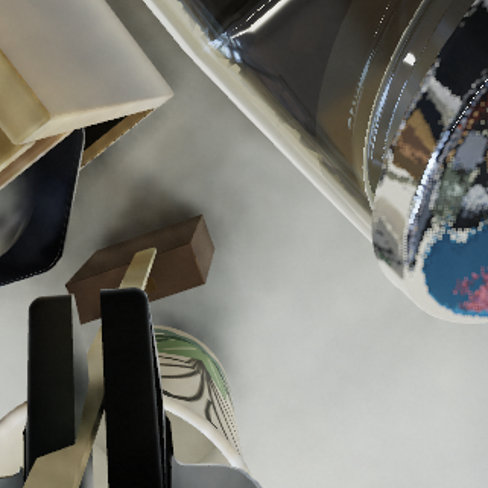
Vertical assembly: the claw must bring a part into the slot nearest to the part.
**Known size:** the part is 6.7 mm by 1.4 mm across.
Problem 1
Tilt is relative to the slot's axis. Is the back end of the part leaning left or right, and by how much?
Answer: Right, 4°

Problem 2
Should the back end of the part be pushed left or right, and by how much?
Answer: Left, 4°

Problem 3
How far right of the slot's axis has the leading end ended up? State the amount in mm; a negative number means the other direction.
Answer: +2.3

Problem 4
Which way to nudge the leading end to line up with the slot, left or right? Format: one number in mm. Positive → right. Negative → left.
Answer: -2.3

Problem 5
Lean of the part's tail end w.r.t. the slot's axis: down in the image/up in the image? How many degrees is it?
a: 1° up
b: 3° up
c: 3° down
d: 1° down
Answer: b

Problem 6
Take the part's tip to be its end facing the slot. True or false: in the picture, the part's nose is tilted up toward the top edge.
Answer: False

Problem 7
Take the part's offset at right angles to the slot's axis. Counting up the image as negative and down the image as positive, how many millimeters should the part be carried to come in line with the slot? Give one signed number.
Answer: +12.6 mm

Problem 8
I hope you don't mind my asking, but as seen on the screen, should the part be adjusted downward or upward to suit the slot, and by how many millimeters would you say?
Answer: Downward, 12.6 mm

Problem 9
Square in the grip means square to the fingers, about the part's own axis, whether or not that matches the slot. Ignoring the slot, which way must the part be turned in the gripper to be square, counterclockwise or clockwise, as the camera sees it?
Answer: It must be turned clockwise in the gripper.

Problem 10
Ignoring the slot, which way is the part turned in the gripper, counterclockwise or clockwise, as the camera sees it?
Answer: It's turned counterclockwise in the gripper.
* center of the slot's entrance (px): [140, 288]
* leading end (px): [146, 251]
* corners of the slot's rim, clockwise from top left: [123, 286], [151, 277], [156, 289], [128, 299]
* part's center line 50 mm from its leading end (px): [135, 278]
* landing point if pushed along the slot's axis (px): [147, 249]
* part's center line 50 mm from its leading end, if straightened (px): [122, 288]
